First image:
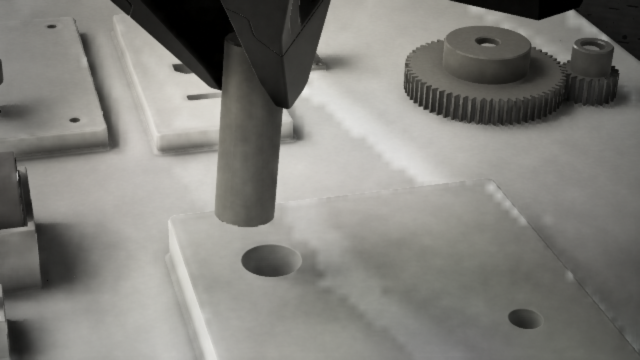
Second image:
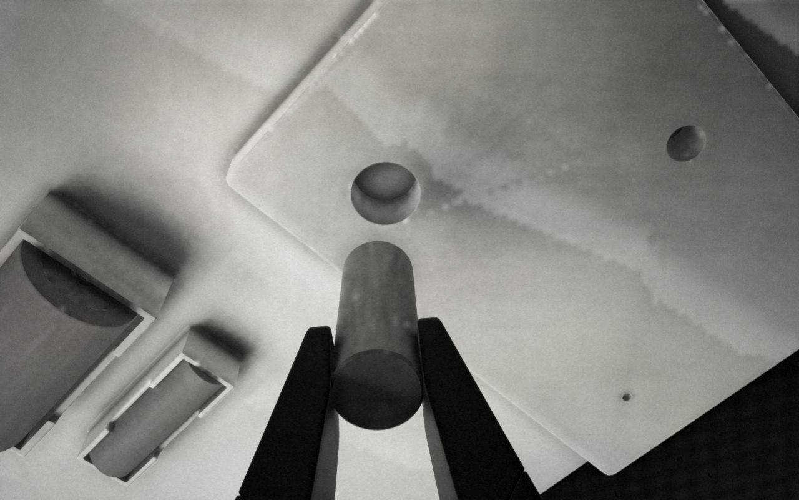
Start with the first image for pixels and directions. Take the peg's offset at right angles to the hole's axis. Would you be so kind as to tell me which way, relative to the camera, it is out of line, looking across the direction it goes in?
Toward the camera
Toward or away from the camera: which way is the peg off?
Toward the camera
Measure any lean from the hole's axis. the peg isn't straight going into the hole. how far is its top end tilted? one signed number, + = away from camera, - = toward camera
+7°
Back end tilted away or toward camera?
away
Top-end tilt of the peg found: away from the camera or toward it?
The top end is tilted 7° away from the camera.
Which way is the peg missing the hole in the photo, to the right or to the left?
It's missing it to the left.
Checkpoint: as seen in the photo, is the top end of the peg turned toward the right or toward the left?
right
